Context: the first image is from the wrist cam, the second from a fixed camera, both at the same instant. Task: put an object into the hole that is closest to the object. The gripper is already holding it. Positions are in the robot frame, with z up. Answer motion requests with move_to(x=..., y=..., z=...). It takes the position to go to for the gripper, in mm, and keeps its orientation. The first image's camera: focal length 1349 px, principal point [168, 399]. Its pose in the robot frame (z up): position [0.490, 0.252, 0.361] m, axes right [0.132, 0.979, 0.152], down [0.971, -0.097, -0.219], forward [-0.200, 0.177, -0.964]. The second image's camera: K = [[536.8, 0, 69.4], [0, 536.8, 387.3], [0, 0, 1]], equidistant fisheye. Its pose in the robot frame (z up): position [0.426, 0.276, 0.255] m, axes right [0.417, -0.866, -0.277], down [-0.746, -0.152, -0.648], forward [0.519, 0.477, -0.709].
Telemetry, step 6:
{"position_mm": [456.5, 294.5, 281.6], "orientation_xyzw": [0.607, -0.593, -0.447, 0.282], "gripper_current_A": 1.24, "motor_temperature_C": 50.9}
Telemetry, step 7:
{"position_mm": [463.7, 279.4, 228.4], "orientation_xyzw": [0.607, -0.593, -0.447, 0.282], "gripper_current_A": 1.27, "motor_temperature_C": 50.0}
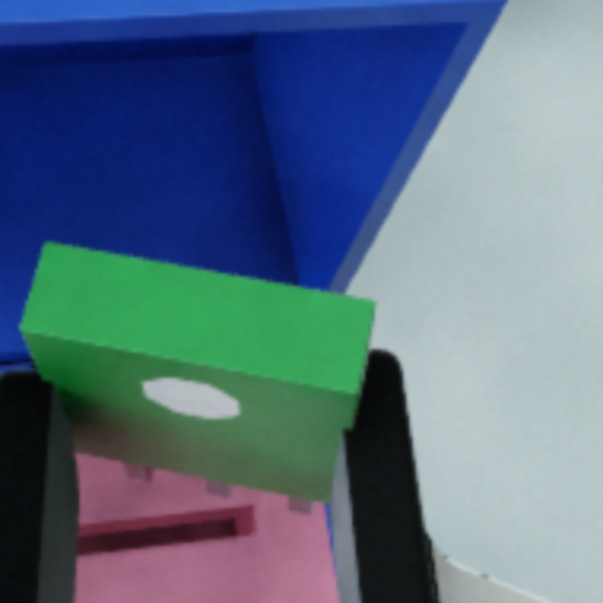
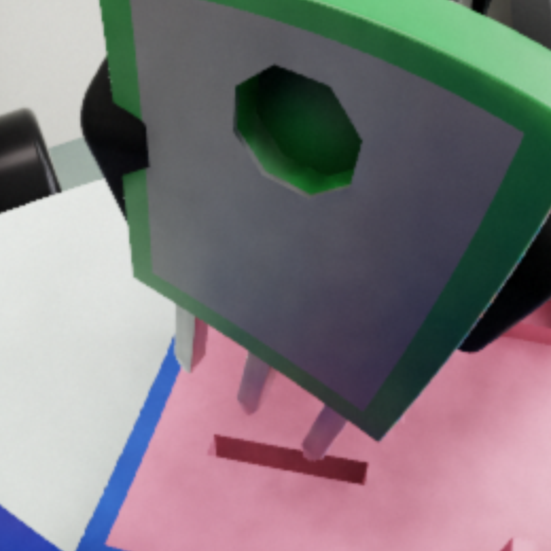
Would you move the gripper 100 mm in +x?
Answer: move_to(x=563.7, y=279.4, z=228.4)
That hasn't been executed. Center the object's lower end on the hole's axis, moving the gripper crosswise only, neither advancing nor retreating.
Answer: move_to(x=466.0, y=274.0, z=228.4)
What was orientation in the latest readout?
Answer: [0.607, -0.593, -0.447, 0.282]
